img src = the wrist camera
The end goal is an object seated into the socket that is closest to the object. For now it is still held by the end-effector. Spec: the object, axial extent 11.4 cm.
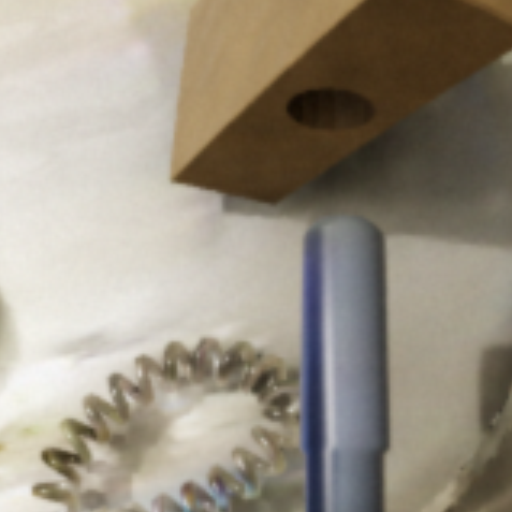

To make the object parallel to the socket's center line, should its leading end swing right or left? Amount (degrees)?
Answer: 1 degree right
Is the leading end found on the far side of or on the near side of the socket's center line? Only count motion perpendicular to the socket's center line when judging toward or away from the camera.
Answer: near side
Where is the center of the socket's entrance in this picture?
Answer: [330, 110]
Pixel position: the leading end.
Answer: [344, 225]
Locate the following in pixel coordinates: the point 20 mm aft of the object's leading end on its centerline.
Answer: [344, 351]
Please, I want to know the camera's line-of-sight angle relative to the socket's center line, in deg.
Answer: 61
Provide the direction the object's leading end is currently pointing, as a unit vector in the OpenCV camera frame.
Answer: [-0.01, -0.98, 0.17]
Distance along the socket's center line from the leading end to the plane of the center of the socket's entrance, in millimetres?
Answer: 24 mm
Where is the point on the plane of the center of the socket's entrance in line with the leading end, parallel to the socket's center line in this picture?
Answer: [347, 92]
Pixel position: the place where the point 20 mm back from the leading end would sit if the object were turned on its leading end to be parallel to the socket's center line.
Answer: [342, 351]
